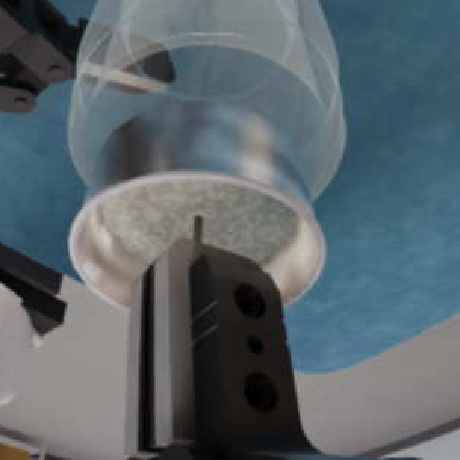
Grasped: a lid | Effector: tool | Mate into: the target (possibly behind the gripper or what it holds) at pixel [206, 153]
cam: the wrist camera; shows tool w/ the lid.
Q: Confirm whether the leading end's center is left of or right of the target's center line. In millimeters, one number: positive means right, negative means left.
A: -1
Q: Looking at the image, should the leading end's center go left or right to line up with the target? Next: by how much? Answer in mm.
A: 1 mm right
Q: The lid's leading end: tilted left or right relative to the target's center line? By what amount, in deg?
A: 0 deg
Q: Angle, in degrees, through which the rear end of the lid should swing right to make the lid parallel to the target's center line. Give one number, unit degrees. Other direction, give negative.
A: 0
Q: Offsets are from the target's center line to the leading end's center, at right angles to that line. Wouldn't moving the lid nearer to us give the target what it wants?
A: Yes
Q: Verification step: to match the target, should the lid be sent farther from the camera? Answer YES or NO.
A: NO
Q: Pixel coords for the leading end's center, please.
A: (200, 186)
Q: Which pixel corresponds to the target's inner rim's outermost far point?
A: (203, 231)
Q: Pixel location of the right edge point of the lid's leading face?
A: (304, 189)
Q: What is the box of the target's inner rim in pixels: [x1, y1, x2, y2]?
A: [84, 48, 328, 230]
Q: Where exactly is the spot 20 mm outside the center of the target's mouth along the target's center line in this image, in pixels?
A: (204, 223)
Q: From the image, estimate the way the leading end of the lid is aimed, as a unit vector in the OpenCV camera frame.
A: [0.01, -0.61, 0.79]
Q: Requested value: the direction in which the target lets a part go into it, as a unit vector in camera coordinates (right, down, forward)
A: [0.00, -0.62, 0.79]
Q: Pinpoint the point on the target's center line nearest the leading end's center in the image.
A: (206, 160)
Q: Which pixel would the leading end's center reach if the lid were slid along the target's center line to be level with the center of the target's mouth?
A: (200, 178)
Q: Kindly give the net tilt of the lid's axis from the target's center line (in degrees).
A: 0
